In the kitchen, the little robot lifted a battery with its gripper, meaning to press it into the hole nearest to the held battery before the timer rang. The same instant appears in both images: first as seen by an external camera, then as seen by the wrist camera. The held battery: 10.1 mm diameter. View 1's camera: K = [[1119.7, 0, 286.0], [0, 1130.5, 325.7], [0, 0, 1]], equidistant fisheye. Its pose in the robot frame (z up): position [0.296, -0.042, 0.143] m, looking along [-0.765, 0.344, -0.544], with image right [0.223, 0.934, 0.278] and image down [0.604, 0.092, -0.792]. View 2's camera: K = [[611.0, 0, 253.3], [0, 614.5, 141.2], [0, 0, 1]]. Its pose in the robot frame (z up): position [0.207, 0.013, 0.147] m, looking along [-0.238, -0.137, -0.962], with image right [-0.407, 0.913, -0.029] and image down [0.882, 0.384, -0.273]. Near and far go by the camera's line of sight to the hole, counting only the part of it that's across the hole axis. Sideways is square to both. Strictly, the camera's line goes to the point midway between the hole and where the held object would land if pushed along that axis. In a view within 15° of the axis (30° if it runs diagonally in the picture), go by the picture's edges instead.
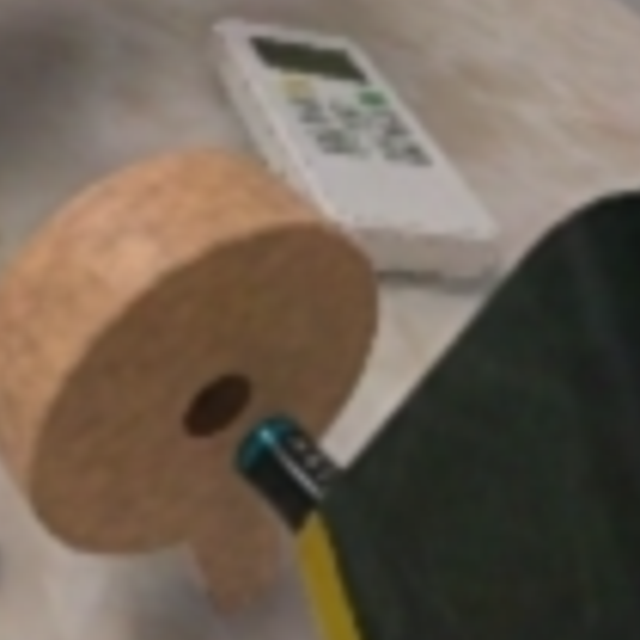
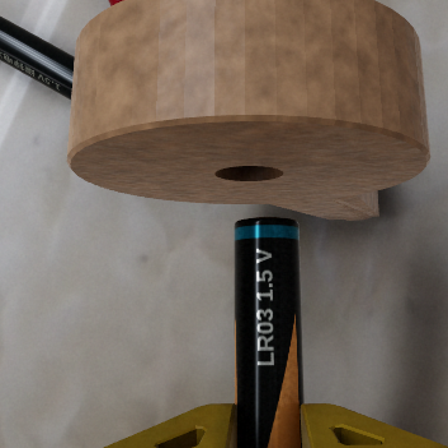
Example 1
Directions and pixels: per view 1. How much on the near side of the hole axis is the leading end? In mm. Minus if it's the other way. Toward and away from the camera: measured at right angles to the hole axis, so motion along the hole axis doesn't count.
-2.5
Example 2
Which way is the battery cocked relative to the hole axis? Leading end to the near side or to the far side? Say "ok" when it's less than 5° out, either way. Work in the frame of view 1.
ok
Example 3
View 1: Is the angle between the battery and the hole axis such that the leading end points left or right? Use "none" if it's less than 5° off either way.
none
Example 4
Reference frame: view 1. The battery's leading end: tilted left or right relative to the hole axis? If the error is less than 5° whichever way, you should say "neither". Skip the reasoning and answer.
neither
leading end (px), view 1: (262, 441)
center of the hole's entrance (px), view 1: (218, 406)
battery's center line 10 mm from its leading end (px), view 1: (308, 493)
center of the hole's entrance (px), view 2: (249, 174)
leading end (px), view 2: (266, 218)
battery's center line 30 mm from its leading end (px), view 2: (269, 429)
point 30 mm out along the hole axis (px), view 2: (250, 377)
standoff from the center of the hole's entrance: 7.0 mm
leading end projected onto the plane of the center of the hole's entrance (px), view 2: (265, 175)
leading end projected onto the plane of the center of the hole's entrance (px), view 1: (232, 407)
